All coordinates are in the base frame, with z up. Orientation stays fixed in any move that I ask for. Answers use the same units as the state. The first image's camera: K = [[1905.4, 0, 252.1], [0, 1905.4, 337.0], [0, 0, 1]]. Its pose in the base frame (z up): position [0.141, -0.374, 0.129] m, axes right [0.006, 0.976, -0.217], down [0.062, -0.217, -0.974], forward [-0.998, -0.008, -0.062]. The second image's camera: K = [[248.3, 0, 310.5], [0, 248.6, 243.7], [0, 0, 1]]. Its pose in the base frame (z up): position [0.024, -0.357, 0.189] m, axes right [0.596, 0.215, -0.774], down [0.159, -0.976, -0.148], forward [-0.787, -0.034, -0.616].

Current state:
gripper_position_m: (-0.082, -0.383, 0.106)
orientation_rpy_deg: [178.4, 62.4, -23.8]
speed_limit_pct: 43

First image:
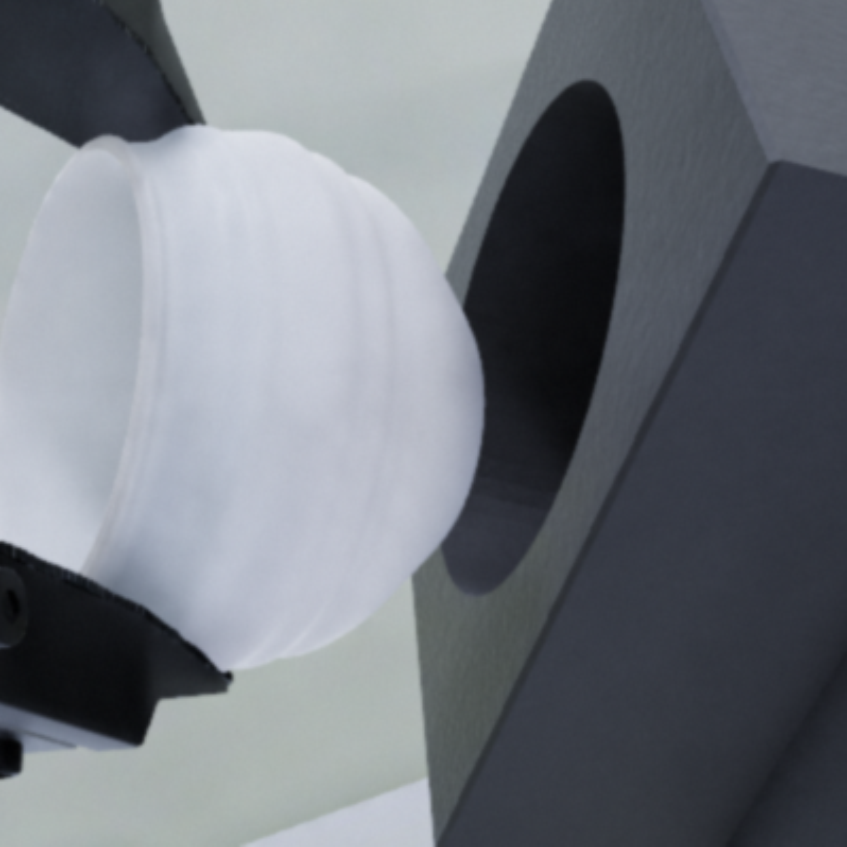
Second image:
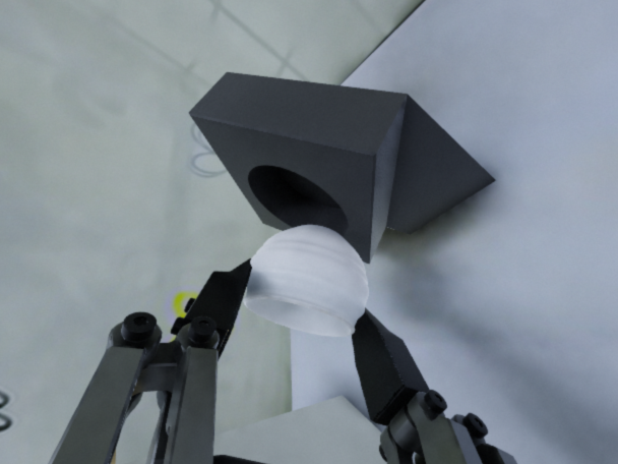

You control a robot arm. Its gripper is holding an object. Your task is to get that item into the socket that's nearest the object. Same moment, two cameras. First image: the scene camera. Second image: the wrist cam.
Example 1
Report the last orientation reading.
[178.4, 62.4, -23.8]
